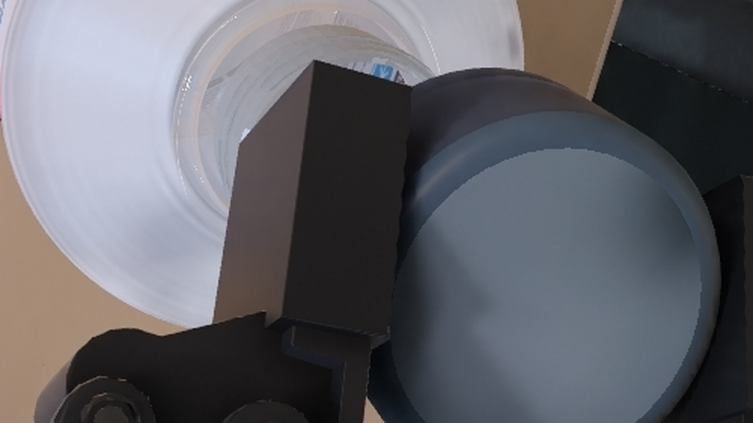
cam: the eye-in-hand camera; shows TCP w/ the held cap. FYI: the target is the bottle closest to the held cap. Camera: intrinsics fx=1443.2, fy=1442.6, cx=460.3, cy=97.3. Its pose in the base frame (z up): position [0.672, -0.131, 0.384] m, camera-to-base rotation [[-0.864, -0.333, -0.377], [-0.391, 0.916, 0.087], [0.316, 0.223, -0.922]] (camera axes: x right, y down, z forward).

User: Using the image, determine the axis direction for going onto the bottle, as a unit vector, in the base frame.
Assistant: [0.00, 0.00, -1.00]
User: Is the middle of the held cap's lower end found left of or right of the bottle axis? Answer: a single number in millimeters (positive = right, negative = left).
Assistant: 4
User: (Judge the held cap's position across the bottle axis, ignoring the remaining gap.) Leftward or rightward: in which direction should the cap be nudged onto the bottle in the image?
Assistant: Leftward
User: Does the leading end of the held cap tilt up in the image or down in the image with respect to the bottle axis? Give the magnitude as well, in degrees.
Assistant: down, 1°
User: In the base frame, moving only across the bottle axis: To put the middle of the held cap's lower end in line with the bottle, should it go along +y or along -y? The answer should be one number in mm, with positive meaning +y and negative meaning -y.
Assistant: 2
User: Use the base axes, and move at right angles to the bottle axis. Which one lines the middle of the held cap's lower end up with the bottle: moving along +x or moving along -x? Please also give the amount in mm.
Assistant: +x, 4 mm
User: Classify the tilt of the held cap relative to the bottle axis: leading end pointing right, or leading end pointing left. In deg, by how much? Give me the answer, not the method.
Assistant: right, 1°
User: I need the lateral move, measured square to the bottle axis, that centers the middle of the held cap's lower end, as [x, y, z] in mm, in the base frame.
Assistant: [4.0, 1.9, 0.0]
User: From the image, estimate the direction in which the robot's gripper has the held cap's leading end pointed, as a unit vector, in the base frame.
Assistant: [-0.02, 0.01, -1.00]
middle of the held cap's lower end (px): x=477, y=239
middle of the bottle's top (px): x=356, y=168
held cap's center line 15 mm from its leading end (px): x=538, y=297
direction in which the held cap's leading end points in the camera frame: [-0.30, -0.21, 0.93]
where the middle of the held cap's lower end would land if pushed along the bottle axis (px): x=398, y=163
